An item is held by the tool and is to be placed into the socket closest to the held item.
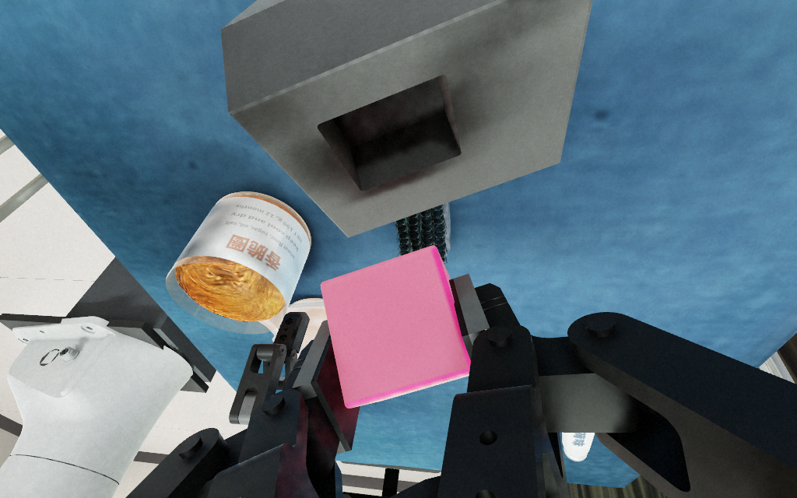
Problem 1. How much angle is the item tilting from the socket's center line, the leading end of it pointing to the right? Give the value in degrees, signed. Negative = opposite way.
0
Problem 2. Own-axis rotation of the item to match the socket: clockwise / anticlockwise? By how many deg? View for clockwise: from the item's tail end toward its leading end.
anticlockwise, 1°
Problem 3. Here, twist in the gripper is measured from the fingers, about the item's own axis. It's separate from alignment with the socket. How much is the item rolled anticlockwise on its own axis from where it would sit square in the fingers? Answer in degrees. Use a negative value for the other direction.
-1
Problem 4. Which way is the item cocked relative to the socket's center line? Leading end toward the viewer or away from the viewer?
toward
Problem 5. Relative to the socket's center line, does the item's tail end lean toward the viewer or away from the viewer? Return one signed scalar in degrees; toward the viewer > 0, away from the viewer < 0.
-4
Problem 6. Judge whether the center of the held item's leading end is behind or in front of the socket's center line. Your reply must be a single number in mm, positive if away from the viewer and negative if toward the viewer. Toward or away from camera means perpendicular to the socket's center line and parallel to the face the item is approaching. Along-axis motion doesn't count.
16
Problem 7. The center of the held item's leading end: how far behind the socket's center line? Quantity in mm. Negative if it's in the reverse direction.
16
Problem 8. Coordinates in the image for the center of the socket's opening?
(397, 141)
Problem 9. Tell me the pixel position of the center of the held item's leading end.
(390, 277)
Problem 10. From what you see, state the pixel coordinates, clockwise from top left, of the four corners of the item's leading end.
(318, 282), (435, 243), (448, 273), (356, 302)
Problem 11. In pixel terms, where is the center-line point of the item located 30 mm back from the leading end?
(415, 369)
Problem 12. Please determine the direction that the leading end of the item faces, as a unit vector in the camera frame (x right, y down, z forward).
[-0.26, -0.90, 0.34]
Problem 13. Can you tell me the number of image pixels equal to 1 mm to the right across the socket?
3.0
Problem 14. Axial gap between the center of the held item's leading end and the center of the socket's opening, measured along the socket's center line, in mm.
39 mm
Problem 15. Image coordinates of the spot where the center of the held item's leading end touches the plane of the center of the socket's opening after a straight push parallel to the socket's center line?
(365, 180)
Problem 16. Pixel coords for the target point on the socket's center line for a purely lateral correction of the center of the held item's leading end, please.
(429, 245)
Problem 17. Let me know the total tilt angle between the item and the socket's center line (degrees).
4°
